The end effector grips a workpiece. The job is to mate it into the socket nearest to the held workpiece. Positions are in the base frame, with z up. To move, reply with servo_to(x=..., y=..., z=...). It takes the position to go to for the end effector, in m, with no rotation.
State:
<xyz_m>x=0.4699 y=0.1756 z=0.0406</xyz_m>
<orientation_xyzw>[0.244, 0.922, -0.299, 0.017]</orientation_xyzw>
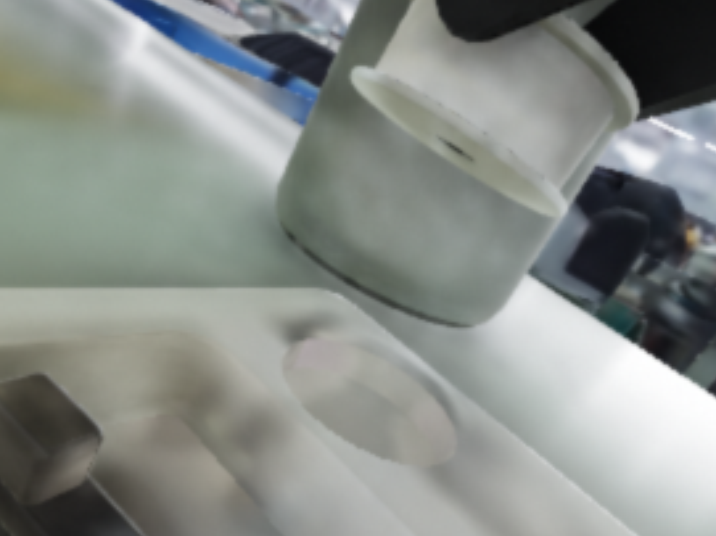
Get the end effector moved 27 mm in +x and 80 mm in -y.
servo_to(x=0.4969, y=0.0956, z=0.0406)
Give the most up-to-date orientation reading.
[0.244, 0.922, -0.299, 0.017]
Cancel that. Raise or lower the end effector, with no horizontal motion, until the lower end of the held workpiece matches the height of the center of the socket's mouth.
servo_to(x=0.4699, y=0.1756, z=0.0076)
